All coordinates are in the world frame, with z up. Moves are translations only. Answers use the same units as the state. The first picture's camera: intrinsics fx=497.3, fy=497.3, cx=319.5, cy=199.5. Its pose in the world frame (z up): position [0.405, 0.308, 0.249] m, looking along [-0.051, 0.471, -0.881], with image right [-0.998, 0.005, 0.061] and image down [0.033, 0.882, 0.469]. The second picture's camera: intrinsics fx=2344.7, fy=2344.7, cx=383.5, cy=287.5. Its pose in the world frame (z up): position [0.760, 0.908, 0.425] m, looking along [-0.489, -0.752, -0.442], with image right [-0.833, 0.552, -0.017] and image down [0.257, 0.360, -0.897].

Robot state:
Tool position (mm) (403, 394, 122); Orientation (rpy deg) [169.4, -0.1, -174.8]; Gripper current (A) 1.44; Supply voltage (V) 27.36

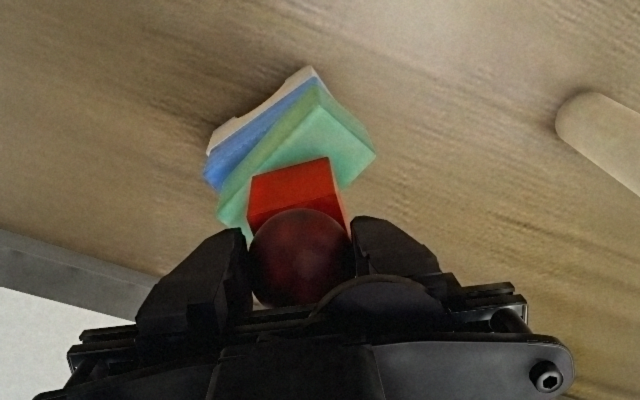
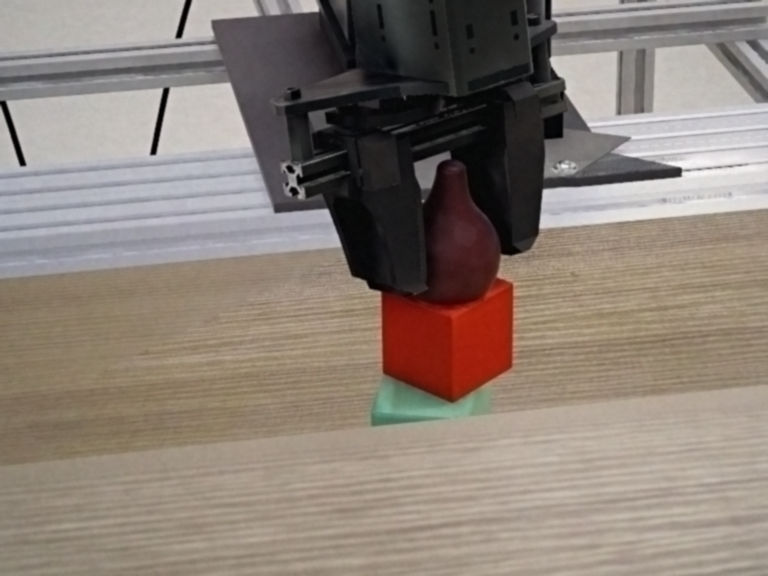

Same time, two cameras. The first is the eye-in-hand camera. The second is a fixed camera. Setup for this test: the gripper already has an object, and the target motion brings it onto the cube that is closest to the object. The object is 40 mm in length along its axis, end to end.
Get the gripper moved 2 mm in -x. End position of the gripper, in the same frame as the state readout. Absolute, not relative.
(401, 394, 122)
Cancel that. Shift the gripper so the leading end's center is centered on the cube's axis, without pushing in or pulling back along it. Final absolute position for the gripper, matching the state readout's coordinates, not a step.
(402, 394, 122)
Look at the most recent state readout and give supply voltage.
27.36 V
